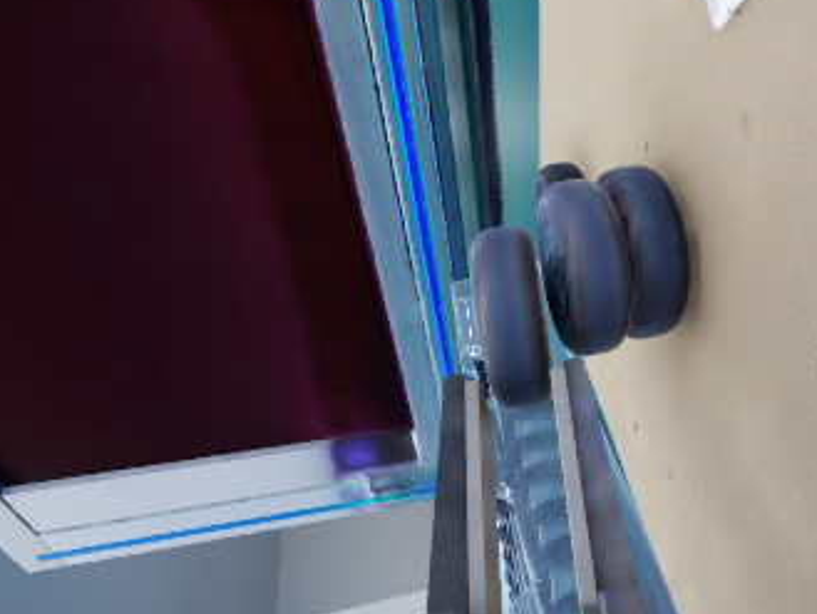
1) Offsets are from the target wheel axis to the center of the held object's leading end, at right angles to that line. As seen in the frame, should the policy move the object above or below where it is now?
Above

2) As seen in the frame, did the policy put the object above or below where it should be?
Below

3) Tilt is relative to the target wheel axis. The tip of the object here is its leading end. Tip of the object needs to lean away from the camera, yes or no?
Yes
